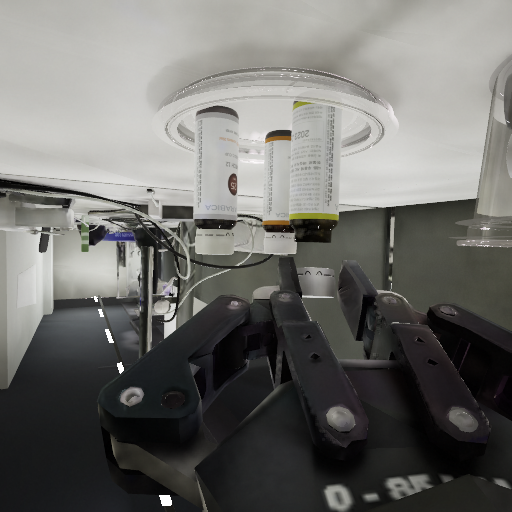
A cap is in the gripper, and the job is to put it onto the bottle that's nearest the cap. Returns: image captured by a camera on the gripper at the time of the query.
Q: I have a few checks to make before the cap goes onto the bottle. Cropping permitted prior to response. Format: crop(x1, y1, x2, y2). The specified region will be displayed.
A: crop(250, 210, 350, 310)
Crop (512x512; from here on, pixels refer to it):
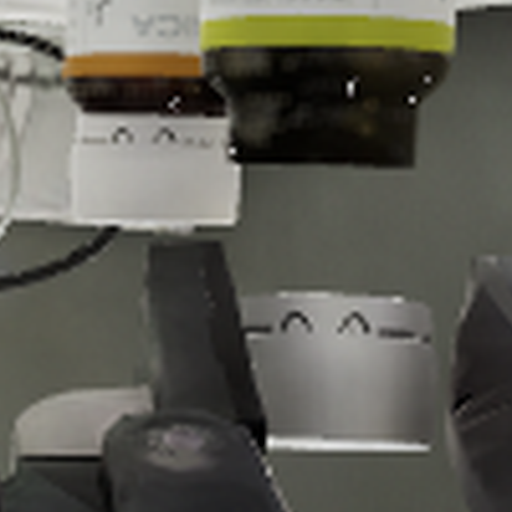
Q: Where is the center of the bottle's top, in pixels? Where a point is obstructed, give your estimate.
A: (320, 165)
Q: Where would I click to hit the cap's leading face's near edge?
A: (323, 293)
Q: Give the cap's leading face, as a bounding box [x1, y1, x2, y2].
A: [216, 293, 430, 316]
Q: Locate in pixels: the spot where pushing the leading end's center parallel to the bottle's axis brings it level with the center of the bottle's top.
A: (327, 165)
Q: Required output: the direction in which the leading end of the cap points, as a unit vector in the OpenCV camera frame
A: [0.04, -0.99, 0.14]
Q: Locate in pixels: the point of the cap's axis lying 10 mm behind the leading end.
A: (321, 408)
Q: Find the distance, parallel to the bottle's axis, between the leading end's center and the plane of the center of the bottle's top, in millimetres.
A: 13.6 mm
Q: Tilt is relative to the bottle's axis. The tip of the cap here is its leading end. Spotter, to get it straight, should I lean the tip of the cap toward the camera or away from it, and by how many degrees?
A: Toward the camera, 10°
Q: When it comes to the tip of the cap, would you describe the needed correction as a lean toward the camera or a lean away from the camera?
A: Toward
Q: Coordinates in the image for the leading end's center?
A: (322, 305)
